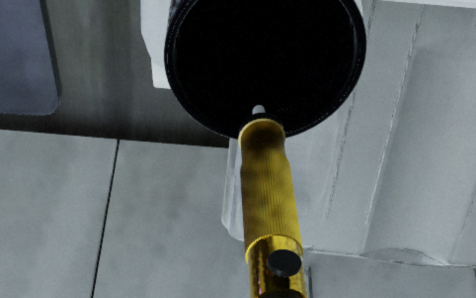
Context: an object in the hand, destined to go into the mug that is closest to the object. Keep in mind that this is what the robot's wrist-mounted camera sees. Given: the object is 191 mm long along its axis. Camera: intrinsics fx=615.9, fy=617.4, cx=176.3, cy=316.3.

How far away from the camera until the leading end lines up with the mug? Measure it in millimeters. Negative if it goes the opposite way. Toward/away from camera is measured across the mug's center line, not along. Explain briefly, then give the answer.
Leading end at (258, 110), mug at (262, 64)
Gap along the axis ≈ 10.3 mm
Pushed straight in, it lands at (258, 95)
Its miss has a component of 30.9 px away from the camera
Scale that way ≈ 1.95 px/mm
Offset = 30.9 / 1.95 = 15.8 mm
Final answer: -15.8
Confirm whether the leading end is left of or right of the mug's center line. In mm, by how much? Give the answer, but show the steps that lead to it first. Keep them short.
Leading end at (258, 110), mug at (262, 64)
Gap along the axis ≈ 10.3 mm
Pushed straight in, it lands at (258, 95)
Its miss has a component of 4.1 px left
Scale that way ≈ 2.25 px/mm
Offset = 4.1 / 2.25 = 1.8 mm
Final answer: Left, 1.8 mm
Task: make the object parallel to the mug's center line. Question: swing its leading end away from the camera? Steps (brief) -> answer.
If it were straight, the object would be seen about 38° from end-on
It's seen about 30° from end-on
Its rear end leans 38 - 30 = 8° toward the camera, so its leading end points away from the camera
Final answer: No
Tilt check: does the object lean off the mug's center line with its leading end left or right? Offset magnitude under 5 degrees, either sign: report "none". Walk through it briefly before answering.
Leading end at (258, 110)
50 mm back along its center line: (265, 176)
If it were straight, that would be at (258, 189)
The difference has a component of 7.3 px right
At about 2.52 px/mm, that's 7.3 / 2.52 = 2.9 mm
Its rear end leans asin(2.9 / 50) = 3° that way, so its leading end points left
Final answer: none
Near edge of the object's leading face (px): (258, 104)
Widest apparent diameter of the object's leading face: 13 px
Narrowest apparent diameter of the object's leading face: 11 px
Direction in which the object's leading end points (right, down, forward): [0.03, -0.75, 0.66]
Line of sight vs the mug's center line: 34 degrees
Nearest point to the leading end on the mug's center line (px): (262, 79)
